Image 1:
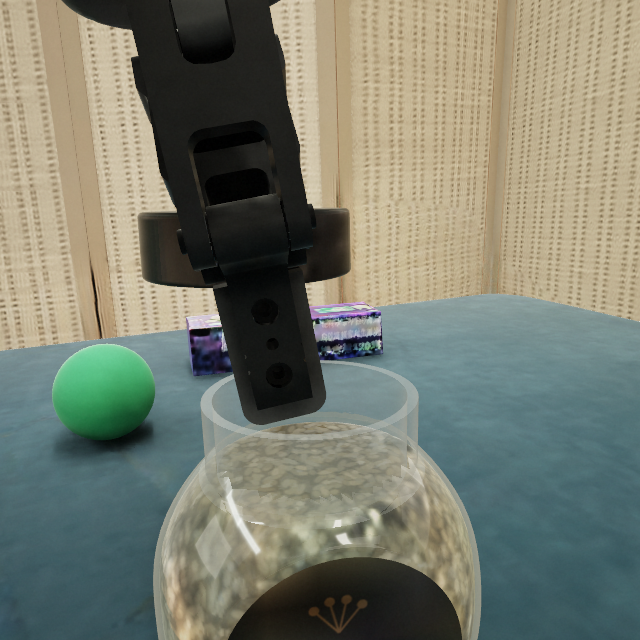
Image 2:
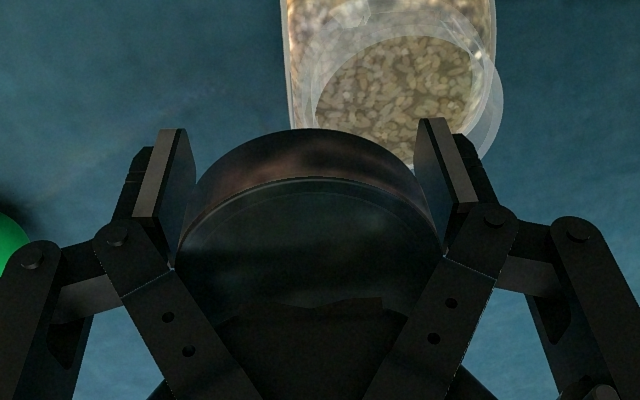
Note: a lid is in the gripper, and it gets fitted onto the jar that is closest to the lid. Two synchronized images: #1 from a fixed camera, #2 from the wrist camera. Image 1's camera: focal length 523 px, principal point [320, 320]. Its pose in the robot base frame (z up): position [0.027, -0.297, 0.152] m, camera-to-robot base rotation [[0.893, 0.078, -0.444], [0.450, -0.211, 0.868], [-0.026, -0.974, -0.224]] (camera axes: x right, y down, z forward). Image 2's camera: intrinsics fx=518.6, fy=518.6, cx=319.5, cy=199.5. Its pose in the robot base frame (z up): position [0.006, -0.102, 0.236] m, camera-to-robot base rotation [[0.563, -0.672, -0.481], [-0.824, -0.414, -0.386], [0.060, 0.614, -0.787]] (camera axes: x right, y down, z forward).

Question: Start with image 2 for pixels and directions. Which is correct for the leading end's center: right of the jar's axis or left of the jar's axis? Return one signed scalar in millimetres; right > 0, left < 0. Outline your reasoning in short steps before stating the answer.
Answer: Leading end at [307, 232], jar at [403, 123]
Gap along the axis ≈ 30.7 mm
Pushed straight on, it lands at [303, 168]
Its miss has a component of 106.8 px left
Scale that way ≈ 3.22 px/mm
Offset = 106.8 / 3.22 = 33.2 mm
=> -33.2

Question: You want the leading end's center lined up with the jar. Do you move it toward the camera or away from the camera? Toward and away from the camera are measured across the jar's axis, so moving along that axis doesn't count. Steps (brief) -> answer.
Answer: Image 2: leading end at [307, 232], jar at [403, 123]
Image 1: leading end at [249, 272], jar at [310, 392]
Let g be the gap along the axis, d the offset away from image 2's camera, and s the offset to the right in image 2
s ≈ -33.2 mm
In image 2 it looks 18.0 mm out along the axis: 0.53 g + 0.83 d + 0.16 s = 18.0
In image 1 it looks 39.0 mm out along the axis: 0.93 g - 0.11 d - 0.34 s = 39.0
Solving: g = 30.8 mm, d = 8.4 mm
=> Toward

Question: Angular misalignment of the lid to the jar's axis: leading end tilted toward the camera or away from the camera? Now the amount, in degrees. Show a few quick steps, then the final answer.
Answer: If it were straight, the lid would be seen about 42° from end-on
It's seen about 41° from end-on
Its back end leans 42 - 41 = 1° toward the camera, so its leading end points away from the camera
=> Away, 1°
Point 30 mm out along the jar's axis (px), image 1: [306, 287]
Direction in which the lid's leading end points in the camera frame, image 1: [0.02, 0.98, 0.22]
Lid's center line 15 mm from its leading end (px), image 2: [310, 271]
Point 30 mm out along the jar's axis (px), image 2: [425, 181]
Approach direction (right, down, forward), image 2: [-0.06, -0.61, 0.79]
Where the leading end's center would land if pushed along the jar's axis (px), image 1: [254, 363]
